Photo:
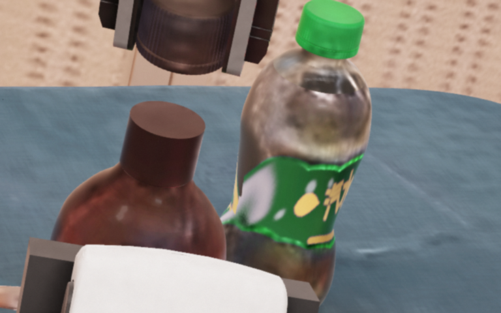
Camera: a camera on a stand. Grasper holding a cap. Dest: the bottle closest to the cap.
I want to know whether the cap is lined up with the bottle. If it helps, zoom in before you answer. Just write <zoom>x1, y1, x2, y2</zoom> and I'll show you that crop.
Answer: <zoom>70, 0, 310, 240</zoom>
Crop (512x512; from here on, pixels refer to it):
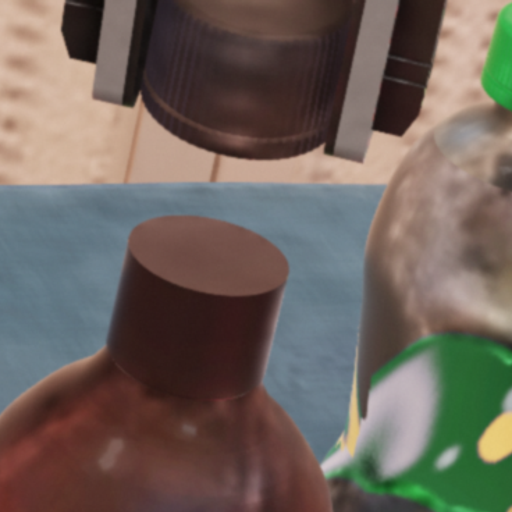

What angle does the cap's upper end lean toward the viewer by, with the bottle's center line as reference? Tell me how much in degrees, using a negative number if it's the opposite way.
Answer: +7

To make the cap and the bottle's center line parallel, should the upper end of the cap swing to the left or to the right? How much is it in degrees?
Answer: 1° right

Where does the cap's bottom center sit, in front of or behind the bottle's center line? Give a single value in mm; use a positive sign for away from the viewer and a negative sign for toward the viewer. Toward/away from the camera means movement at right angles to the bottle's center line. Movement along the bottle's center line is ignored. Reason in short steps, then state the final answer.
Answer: Bottom at (238, 107), bottle at (208, 254)
Gap along the axis ≈ 30.8 mm
Pushed straight on, it lands at (202, 271)
Its miss has a component of 18.4 px toward the viewer
Scale that way ≈ 2.64 px/mm
Offset = 18.4 / 2.64 = 7.0 mm
Final answer: -7.0
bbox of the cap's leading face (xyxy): [139, 54, 336, 162]
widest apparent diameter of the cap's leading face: 200 px
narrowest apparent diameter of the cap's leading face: 102 px
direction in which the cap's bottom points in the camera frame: [-0.18, 0.81, 0.55]
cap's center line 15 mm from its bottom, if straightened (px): (256, 25)
